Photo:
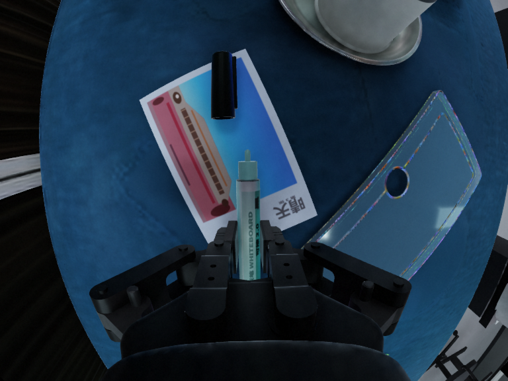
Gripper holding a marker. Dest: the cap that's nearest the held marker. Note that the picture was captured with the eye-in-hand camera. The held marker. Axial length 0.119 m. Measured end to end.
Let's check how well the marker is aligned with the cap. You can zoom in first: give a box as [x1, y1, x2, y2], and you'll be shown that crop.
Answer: [170, 100, 310, 240]
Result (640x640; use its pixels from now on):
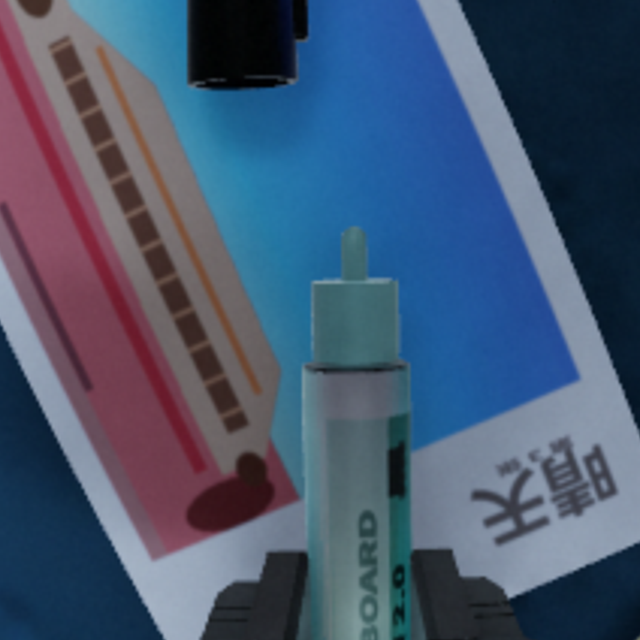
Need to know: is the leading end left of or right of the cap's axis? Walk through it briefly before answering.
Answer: Leading end at (354, 226), cap at (242, 83)
Gap along the axis ≈ 21.6 mm
Pushed straight in, it lands at (349, 77)
Its miss has a component of 106.6 px right
Scale that way ≈ 6.95 px/mm
Offset = 106.6 / 6.95 = 15.3 mm
So: right
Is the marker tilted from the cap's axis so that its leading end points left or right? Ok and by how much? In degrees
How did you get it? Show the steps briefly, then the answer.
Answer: Leading end at (354, 226)
50 mm back along its center line: (359, 561)
If it were straight, that would be at (365, 557)
The difference has a component of 6.7 px left
At about 6.56 px/mm, that's 6.7 / 6.56 = 1.0 mm
Its back end leans asin(1.0 / 50) = 1° that way, so its leading end points right
So: right, 1°
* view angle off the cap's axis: 84°
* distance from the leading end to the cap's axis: 15.7 mm
